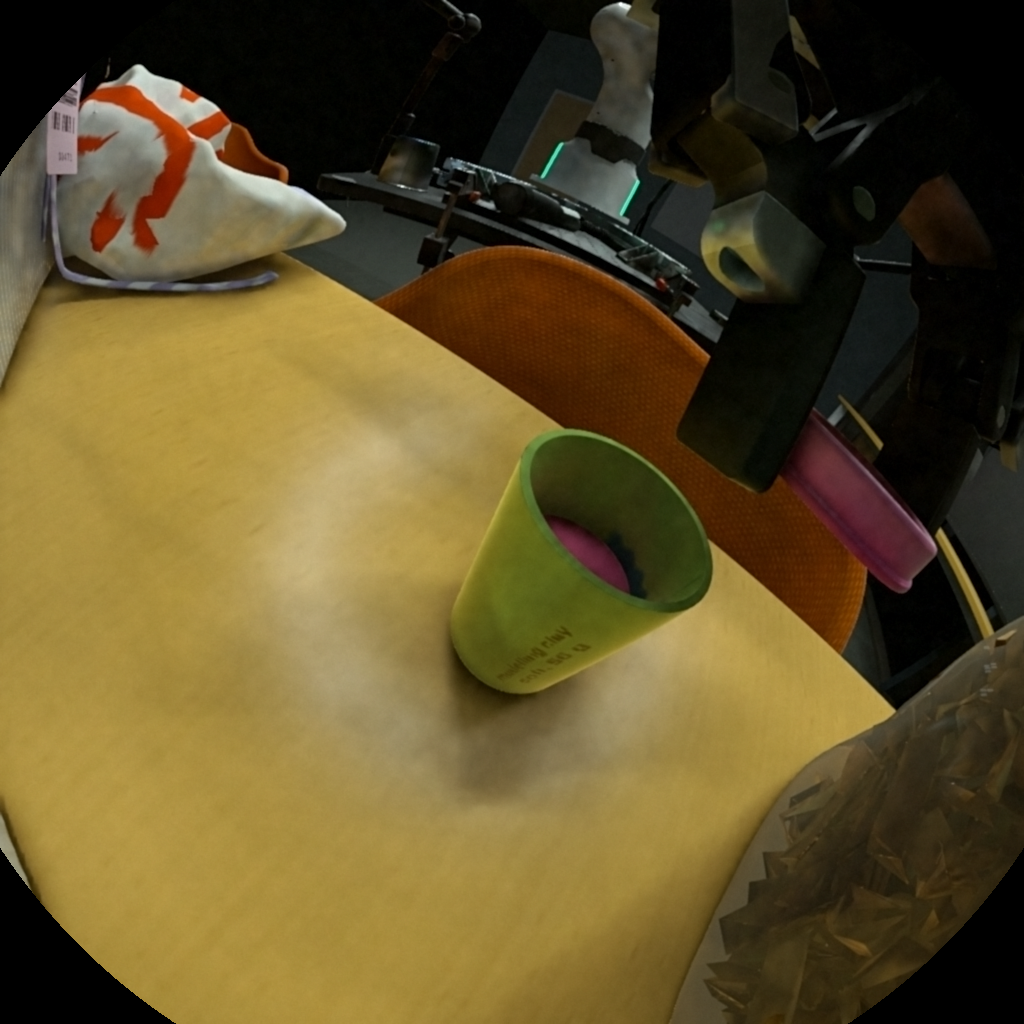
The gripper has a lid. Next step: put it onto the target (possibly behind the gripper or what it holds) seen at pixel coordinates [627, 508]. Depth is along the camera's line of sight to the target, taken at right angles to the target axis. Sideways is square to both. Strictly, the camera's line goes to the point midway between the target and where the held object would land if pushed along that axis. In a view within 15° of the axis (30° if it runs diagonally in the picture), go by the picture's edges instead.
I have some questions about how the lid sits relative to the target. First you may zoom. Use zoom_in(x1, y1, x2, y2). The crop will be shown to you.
zoom_in(340, 230, 940, 830)
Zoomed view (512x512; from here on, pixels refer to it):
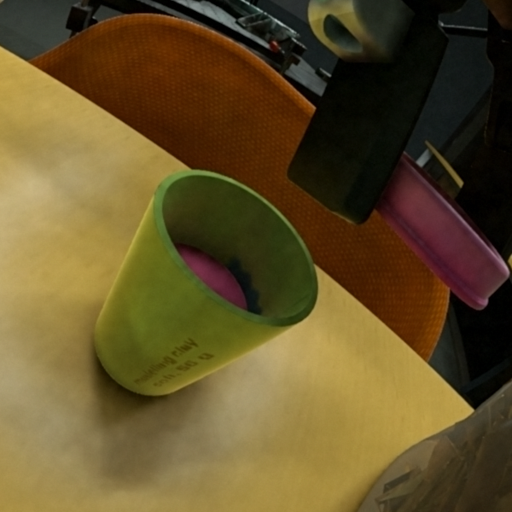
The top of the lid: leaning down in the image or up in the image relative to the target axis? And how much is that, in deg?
up, 4°
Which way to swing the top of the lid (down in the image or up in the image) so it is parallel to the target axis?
down
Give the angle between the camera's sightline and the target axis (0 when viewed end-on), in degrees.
58°
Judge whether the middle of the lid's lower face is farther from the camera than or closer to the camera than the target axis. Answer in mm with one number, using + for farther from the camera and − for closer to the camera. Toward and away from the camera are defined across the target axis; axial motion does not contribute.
16.2
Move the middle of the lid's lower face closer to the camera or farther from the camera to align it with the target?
closer
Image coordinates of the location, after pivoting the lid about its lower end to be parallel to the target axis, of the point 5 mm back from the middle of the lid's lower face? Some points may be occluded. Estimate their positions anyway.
[430, 207]
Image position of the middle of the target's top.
[244, 237]
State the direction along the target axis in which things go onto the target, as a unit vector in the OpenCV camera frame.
[-0.40, 0.63, 0.67]
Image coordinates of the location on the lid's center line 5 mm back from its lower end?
[429, 206]
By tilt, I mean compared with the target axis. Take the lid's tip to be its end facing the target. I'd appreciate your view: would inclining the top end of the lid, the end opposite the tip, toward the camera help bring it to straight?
Yes
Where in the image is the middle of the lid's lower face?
[414, 222]
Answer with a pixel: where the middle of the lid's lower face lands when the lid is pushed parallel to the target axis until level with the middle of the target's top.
[337, 291]
